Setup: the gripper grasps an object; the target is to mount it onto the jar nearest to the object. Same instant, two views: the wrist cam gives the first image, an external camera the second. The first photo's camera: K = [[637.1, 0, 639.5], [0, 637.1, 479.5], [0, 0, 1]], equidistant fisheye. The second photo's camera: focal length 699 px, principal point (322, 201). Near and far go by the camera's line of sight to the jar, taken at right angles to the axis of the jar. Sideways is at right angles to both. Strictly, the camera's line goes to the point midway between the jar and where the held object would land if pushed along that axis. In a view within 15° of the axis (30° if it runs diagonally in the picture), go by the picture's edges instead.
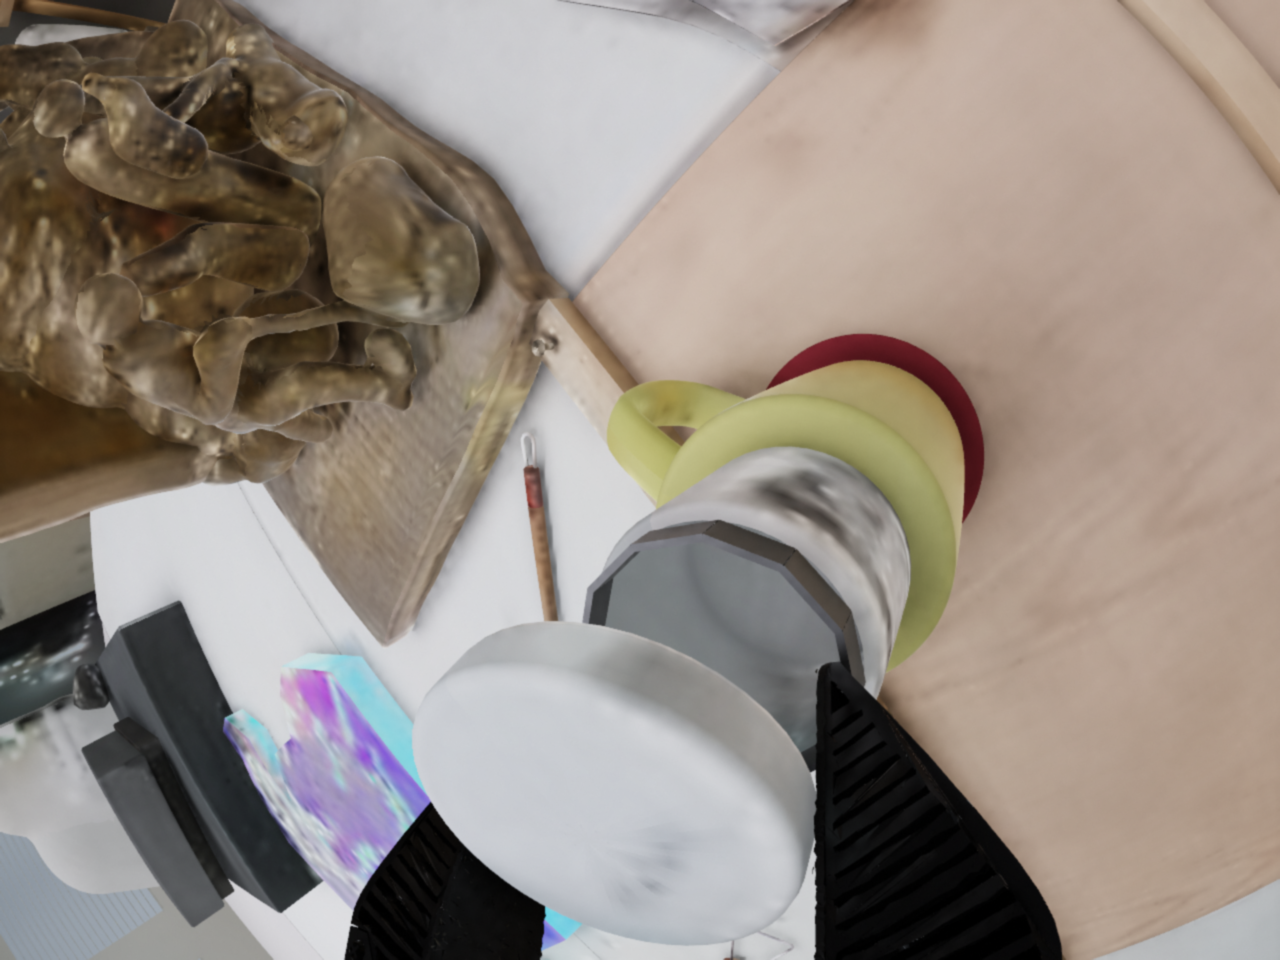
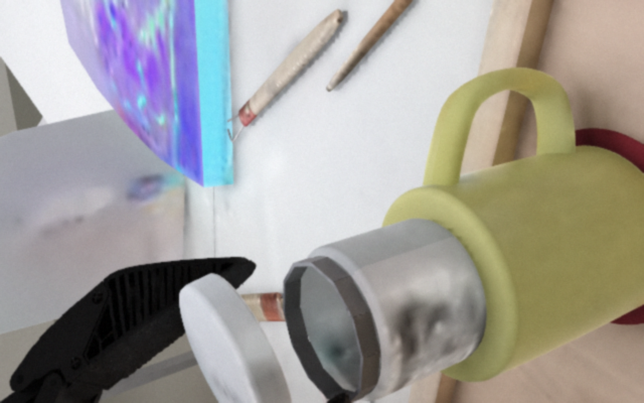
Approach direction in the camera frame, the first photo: [0.48, -0.26, 0.84]
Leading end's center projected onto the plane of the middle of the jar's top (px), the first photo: (692, 694)
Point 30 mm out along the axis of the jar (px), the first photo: (618, 783)
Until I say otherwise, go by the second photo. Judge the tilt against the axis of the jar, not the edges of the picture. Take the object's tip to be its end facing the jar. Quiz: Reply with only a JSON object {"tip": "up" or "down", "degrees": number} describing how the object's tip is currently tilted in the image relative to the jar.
{"tip": "up", "degrees": 8}
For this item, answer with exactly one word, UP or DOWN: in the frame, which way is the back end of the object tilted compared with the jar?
DOWN
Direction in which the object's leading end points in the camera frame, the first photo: [0.35, -0.36, 0.86]
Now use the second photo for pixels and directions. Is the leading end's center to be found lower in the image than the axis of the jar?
No
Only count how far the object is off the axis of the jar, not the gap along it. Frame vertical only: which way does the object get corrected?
Toward the bottom
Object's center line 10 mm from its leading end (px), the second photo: (220, 366)
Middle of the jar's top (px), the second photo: (319, 332)
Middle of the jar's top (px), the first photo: (706, 676)
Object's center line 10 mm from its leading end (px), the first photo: (588, 835)
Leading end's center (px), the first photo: (616, 786)
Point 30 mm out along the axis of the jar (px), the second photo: (244, 361)
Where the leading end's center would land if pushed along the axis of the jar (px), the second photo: (311, 327)
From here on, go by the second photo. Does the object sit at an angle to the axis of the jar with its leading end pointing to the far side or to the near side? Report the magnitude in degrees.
Near side, 5°
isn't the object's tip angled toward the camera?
yes
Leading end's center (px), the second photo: (246, 352)
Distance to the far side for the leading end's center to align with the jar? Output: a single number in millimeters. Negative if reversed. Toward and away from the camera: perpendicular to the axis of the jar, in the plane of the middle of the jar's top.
-4.6
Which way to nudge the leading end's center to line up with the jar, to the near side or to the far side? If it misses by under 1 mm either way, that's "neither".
Near side
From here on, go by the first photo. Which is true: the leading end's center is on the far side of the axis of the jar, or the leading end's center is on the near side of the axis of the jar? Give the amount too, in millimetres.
Far side, 5.4 mm
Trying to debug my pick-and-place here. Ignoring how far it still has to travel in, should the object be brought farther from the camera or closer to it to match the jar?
Closer
